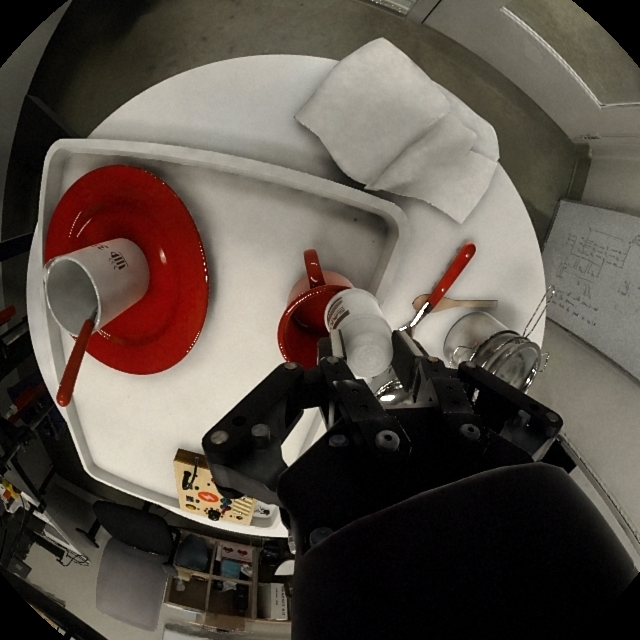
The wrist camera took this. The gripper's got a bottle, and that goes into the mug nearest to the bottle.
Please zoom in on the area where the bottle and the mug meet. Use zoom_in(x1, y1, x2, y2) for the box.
zoom_in(250, 200, 490, 440)
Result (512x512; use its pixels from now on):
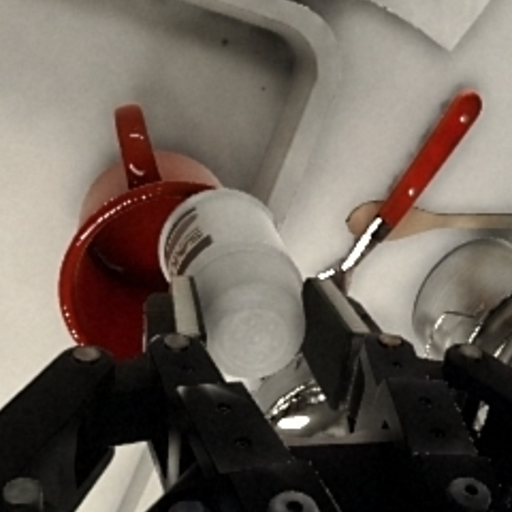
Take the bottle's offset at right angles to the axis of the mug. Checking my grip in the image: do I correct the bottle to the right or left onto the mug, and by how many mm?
Left, 22.0 mm
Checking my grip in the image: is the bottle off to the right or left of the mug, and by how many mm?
Right, 22.0 mm
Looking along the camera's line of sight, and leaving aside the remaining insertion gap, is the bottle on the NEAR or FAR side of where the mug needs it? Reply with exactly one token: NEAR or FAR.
NEAR
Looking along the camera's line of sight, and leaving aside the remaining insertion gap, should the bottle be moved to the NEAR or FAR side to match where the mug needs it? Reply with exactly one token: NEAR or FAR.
FAR
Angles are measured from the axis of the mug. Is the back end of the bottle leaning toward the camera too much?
Yes
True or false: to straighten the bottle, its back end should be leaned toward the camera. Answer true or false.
false
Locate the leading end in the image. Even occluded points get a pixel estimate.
[220, 248]
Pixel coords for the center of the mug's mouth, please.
[174, 294]
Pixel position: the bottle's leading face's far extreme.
[235, 300]
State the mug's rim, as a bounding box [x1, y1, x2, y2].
[72, 197, 273, 377]
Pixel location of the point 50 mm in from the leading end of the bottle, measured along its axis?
[243, 306]
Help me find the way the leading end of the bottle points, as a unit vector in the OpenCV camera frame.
[-0.03, -0.35, 0.93]
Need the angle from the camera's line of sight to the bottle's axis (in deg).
22°
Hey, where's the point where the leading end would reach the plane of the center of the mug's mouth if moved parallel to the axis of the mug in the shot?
[216, 239]
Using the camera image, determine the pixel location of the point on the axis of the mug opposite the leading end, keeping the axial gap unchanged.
[177, 305]
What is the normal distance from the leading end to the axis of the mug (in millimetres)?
28.2 mm
